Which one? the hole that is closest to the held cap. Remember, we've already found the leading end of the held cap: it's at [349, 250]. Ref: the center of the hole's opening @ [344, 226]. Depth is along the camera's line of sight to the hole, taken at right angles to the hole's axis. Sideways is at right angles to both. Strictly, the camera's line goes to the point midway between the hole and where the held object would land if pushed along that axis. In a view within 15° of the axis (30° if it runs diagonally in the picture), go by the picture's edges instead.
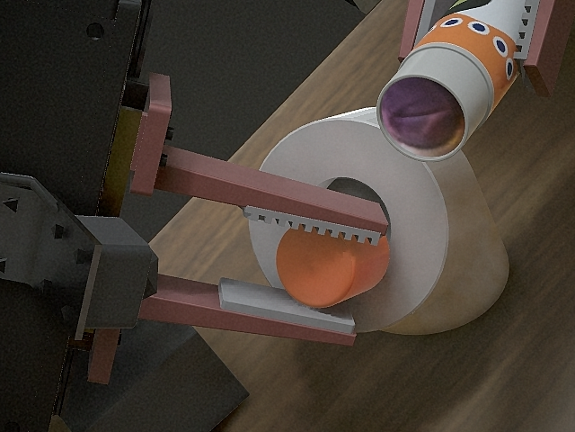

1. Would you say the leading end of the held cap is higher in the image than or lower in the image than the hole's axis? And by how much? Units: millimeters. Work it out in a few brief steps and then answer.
Leading end at [349, 250], hole at [344, 226]
Gap along the axis ≈ 4.6 mm
Pushed straight in, it lands at [355, 247]
Its miss has a component of 23.6 px toward the bottom of the picture
Scale that way ≈ 3.17 px/mm
Offset = 23.6 / 3.17 = 7.4 mm
Answer: lower, 7.4 mm
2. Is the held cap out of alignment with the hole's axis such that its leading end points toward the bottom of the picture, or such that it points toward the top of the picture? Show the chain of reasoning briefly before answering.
Leading end at [349, 250]
20 mm back along its center line: [320, 262]
If it were straight, that would be at [323, 262]
The difference has a component of 2.0 px toward the top of the picture
At about 3.33 px/mm, that's 2.0 / 3.33 = 0.6 mm
Its rear end leans asin(0.6 / 20) = 2° that way, so its leading end points toward the bottom of the picture
Answer: down
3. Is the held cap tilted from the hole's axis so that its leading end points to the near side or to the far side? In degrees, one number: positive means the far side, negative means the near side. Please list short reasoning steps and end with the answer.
If it were straight, the held cap would be seen about 26° from end-on
It's seen about 29° from end-on
Its rear end leans 29 - 26 = 3° to the far side, so its leading end points to the near side
Answer: -3
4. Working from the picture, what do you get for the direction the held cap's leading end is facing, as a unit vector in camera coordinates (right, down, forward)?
[0.48, -0.16, 0.86]
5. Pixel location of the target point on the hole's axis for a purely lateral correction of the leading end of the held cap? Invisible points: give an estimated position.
[338, 229]
